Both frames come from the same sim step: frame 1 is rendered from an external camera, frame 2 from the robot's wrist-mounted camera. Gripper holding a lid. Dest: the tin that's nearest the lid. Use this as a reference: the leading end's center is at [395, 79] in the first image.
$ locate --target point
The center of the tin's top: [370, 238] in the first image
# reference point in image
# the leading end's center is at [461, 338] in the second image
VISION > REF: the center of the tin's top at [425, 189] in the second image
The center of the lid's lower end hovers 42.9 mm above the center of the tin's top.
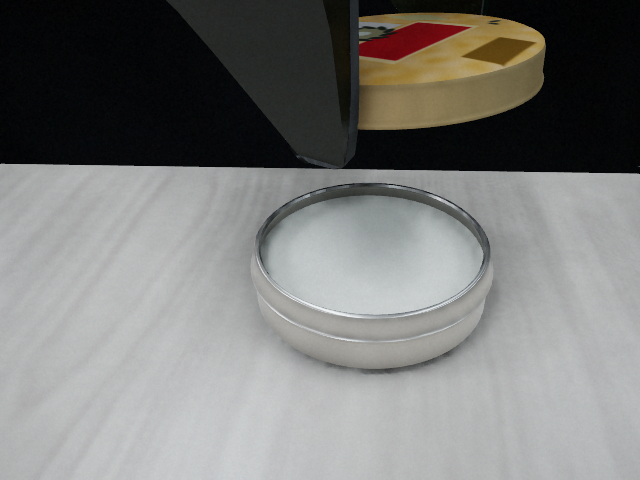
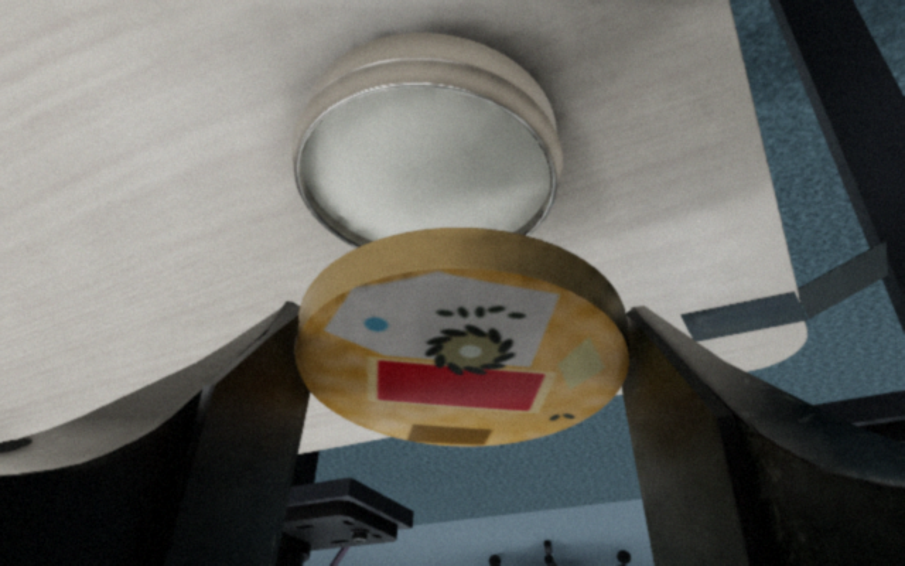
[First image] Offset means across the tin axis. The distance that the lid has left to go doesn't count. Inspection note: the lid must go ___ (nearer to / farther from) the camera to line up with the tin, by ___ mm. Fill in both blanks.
Nearer to, 9.1 mm

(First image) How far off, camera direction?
9.1 mm too far from the camera.

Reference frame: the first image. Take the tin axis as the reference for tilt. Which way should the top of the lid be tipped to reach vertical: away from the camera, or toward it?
toward

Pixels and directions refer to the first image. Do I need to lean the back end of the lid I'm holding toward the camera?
Yes.

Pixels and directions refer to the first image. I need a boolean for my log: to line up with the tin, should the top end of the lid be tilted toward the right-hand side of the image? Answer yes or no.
yes
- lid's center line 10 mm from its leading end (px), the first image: [395, 38]
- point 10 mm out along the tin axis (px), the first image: [370, 208]
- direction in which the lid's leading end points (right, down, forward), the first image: [0.08, 0.85, 0.53]
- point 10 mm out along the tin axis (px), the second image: [423, 219]
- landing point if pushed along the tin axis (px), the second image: [467, 191]
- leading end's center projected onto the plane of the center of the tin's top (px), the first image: [389, 221]

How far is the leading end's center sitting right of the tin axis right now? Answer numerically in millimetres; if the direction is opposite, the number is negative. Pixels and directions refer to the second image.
10.6
